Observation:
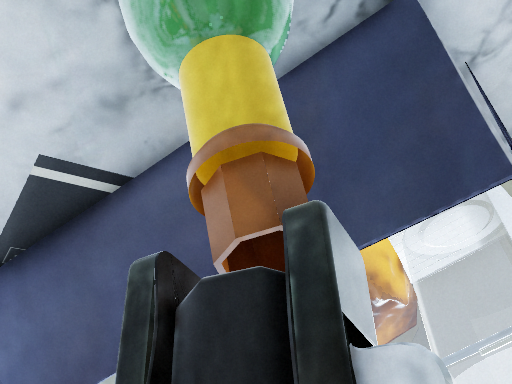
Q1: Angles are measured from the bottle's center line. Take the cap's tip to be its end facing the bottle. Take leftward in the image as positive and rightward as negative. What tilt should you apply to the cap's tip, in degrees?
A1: 8.4°

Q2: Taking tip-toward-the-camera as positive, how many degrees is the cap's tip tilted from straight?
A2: -1.8 degrees

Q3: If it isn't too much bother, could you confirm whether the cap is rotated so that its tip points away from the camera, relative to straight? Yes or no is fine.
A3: Yes

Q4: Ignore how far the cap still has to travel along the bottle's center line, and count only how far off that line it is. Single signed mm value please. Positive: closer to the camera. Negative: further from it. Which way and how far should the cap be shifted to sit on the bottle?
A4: -3.6

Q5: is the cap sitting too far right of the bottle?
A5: no

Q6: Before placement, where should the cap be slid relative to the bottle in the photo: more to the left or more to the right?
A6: It should be slid more to the right.
